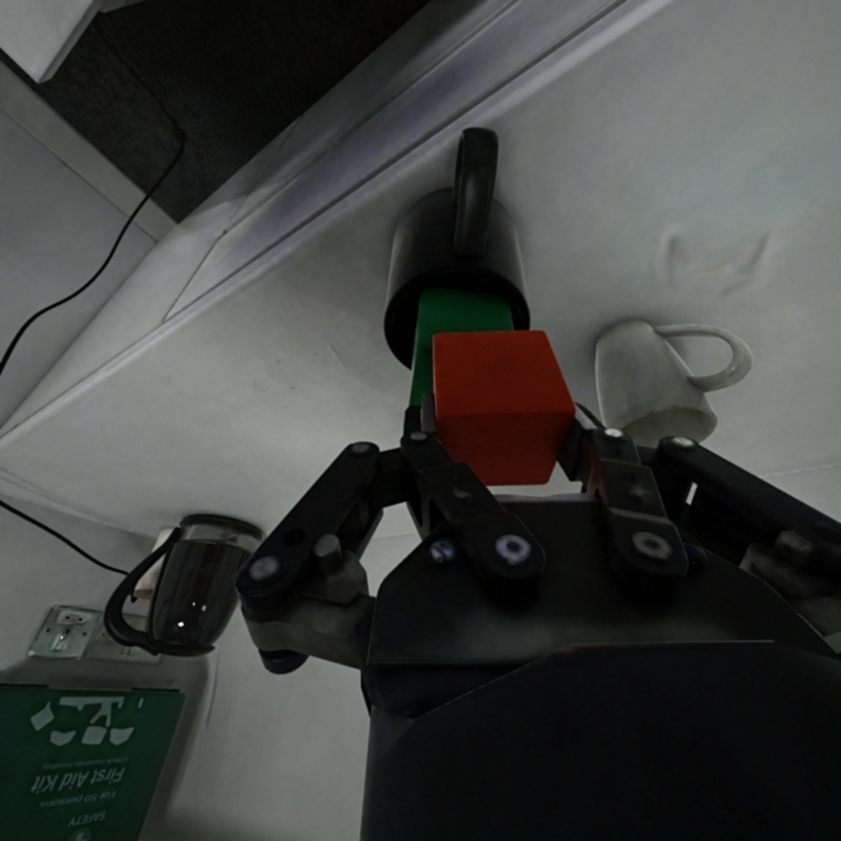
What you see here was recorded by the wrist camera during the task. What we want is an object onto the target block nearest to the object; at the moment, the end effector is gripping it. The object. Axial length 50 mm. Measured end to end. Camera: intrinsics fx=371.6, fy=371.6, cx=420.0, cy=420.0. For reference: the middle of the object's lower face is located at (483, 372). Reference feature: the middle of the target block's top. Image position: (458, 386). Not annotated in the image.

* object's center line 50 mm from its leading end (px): (498, 454)
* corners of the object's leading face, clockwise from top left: (432, 332), (545, 328), (526, 405), (433, 408)
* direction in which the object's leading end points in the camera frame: [0.00, -0.74, 0.67]
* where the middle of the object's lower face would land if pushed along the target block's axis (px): (483, 366)
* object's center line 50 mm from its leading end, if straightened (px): (490, 462)
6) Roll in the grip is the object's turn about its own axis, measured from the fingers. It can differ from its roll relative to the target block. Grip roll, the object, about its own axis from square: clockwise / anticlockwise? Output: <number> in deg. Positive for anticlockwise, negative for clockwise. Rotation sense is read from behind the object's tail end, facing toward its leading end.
+1
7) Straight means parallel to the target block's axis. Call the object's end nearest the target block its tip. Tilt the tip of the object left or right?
Right
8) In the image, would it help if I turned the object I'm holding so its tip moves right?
Yes
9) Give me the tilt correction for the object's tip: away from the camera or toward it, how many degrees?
Toward the camera, 6°
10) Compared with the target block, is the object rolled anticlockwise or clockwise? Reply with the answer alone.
anticlockwise
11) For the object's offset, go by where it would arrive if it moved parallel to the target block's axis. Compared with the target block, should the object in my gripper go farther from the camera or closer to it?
It should go farther from the camera.
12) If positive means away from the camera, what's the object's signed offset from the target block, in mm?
-14.2 mm
